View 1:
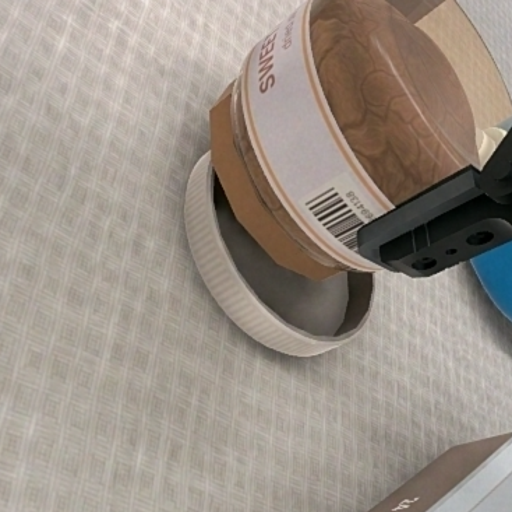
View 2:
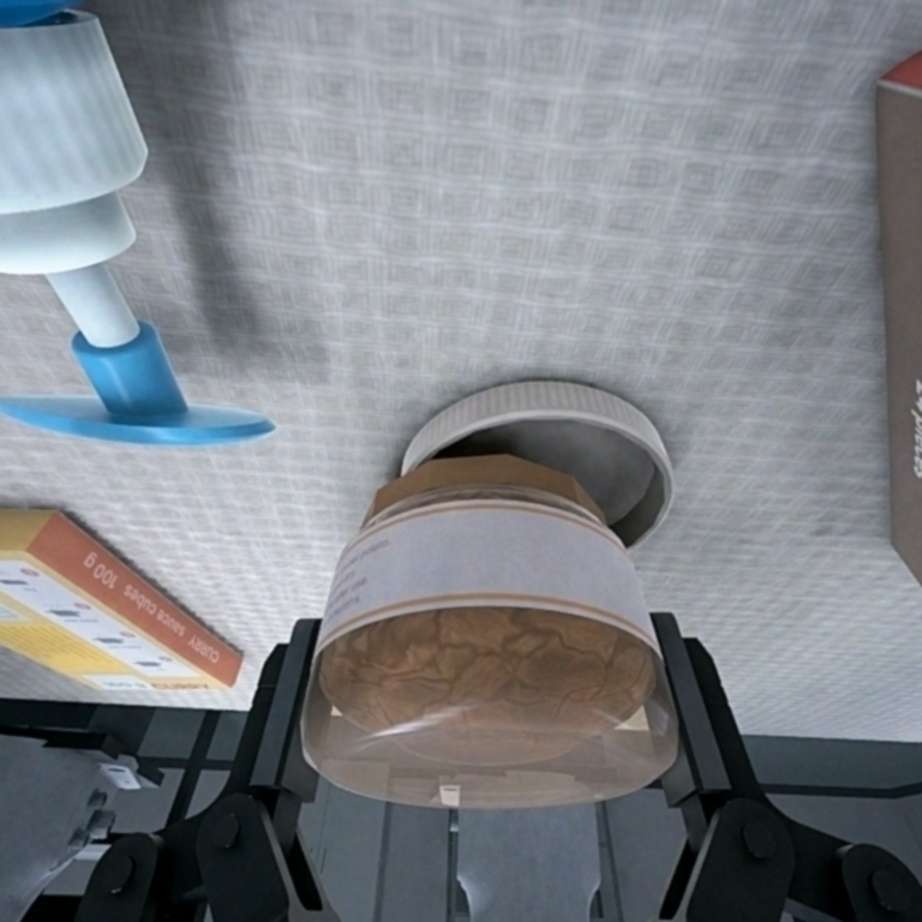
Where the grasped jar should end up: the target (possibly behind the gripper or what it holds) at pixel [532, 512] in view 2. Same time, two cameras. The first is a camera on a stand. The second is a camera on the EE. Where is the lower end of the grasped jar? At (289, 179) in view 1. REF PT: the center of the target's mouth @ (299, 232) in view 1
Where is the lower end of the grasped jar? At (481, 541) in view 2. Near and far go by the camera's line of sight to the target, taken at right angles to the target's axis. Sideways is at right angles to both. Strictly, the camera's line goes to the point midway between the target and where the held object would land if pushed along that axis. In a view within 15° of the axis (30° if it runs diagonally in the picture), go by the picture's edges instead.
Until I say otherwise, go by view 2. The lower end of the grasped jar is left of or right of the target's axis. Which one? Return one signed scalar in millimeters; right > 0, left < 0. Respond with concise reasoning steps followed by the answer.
Leading end at (481, 541), target at (532, 512)
Gap along the axis ≈ 4.5 mm
Pushed straight in, it lands at (481, 529)
Its miss has a component of 52.1 px left
Scale that way ≈ 3.18 px/mm
Offset = 52.1 / 3.18 = 16.4 mm
Answer: -16.4

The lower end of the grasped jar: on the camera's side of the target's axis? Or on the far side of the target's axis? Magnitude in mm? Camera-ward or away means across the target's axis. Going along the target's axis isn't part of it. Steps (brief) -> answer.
View 2: leading end at (481, 541), target at (532, 512)
View 1: leading end at (289, 179), target at (299, 232)
Let g be the gap along the axis, d the offset away from view 2's camera, and s the offset to the right in view 2
s ≈ -16.3 mm
In view 2 it looks 7.5 mm out along the axis: 0.8 g + 0.59 d + 0.04 s = 7.5
In view 1 it looks 6.5 mm out along the axis: 0.83 g - 0.43 d - 0.36 s = 6.5
Solving: g = 4.7 mm, d = 7.5 mm
Answer: Far side, 7.5 mm

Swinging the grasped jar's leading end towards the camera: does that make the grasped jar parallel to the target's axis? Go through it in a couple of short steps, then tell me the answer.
Leading end at (481, 541)
50 mm back along its center line: (484, 712)
If it were straight, that would be at (483, 715)
The difference has a component of 2.8 px towards the camera
At about 1.23 px/mm, that's 2.8 / 1.23 = 2.3 mm
Its back end leans asin(2.3 / 50) = 3° that way, so its leading end points away from the camera
Answer: Yes

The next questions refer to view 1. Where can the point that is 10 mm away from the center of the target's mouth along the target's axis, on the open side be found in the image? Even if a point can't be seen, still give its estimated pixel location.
(320, 219)

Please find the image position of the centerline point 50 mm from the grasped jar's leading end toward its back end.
(416, 98)

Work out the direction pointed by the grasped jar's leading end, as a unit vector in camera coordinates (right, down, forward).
[-0.62, 0.31, 0.72]

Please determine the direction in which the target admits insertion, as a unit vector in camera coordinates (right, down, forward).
[-0.59, 0.33, 0.74]

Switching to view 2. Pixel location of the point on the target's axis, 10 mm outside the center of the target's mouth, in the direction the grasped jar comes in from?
(535, 540)

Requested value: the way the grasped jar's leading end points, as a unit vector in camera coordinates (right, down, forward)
[0.02, -0.70, 0.72]

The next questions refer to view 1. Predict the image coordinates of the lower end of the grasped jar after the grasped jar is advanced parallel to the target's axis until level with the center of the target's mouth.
(280, 185)

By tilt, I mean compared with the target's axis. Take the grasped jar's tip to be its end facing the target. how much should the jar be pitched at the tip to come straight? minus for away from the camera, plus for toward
-2°

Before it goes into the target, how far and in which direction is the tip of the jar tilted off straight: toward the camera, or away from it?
2° toward the camera
